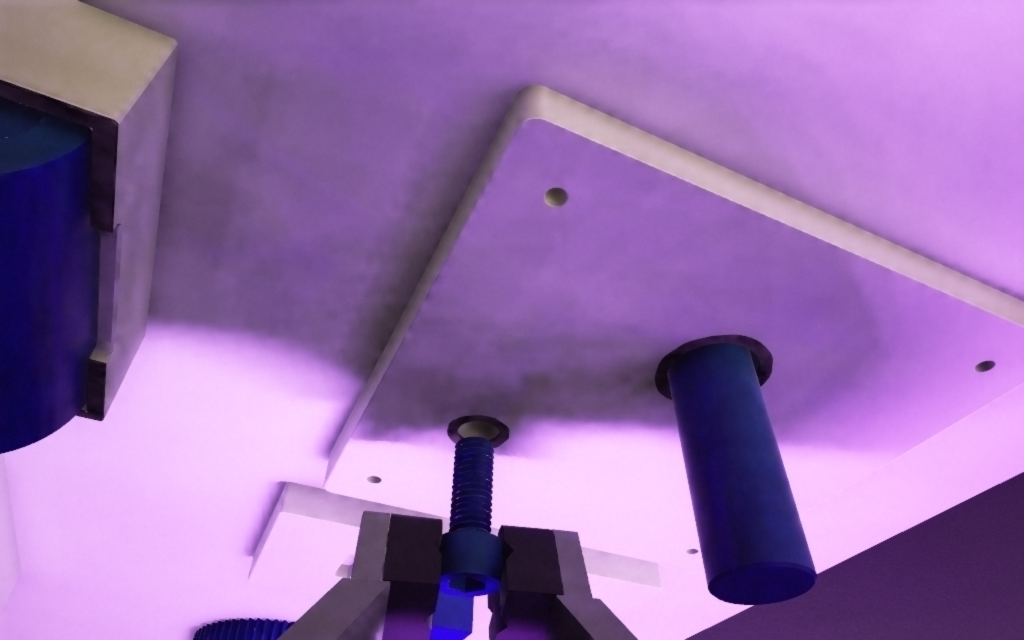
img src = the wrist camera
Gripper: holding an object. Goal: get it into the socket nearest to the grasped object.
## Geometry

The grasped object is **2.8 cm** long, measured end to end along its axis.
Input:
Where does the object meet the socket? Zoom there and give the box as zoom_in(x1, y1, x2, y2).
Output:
zoom_in(350, 360, 580, 590)
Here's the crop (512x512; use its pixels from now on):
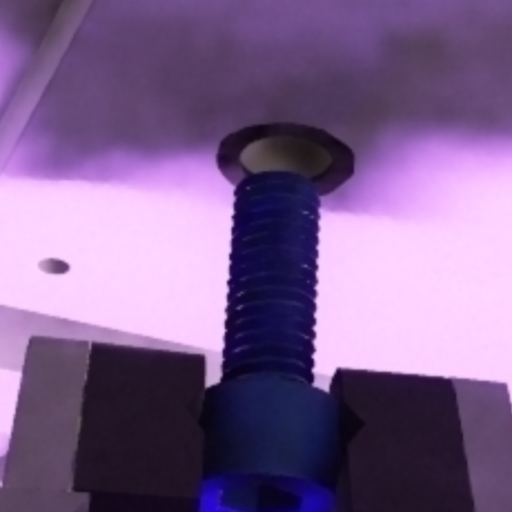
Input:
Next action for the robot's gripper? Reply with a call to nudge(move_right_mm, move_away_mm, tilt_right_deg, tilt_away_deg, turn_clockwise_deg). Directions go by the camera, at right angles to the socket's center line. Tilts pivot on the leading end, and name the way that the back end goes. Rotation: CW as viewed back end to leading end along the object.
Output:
nudge(0.6, 1.5, 0, -2, 0)
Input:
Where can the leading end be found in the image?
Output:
[277, 192]
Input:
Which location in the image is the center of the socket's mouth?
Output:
[285, 162]
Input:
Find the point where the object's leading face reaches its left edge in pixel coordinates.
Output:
[233, 190]
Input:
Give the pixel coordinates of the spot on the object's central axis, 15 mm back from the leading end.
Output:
[269, 347]
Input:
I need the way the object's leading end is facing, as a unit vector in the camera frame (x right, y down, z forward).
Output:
[0.01, -0.76, 0.65]
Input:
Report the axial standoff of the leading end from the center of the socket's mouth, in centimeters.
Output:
0.43
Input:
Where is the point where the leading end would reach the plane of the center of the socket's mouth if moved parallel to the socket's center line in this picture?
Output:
[279, 153]
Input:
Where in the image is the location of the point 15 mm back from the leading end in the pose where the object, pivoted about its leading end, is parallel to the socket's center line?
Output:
[270, 344]
